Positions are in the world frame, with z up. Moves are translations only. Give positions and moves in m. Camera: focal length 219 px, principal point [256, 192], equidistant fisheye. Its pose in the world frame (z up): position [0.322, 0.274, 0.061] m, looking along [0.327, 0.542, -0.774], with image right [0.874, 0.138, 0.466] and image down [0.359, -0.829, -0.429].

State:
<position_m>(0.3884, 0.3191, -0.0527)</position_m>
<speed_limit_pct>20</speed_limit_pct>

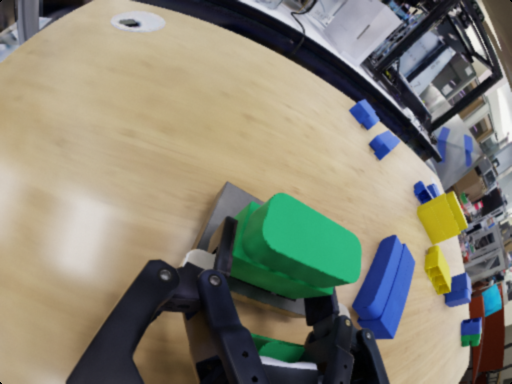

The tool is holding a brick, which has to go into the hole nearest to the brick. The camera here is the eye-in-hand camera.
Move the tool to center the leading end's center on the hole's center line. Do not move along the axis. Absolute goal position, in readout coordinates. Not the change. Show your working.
Now at (0.3884, 0.3191, -0.0527)
Move by (0.0043, 0.0000, 0.0000)
x: 0.3884 + 0.0043 = 0.3927
y: 0.3191 + 0.0000 = 0.3191
z: -0.0527 + 0.0000 = -0.0527
Answer: (0.3927, 0.3191, -0.0527)
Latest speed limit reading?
20%
